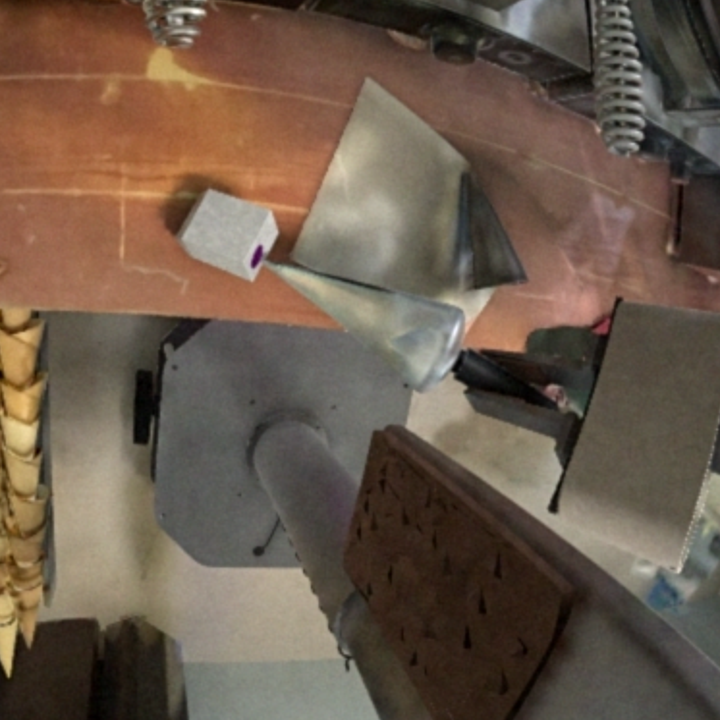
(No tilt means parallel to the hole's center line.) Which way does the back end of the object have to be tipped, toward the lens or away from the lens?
Toward the lens

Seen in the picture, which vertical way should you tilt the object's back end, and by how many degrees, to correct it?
Up, 2°

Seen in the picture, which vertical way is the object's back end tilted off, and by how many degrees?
Down, 2°
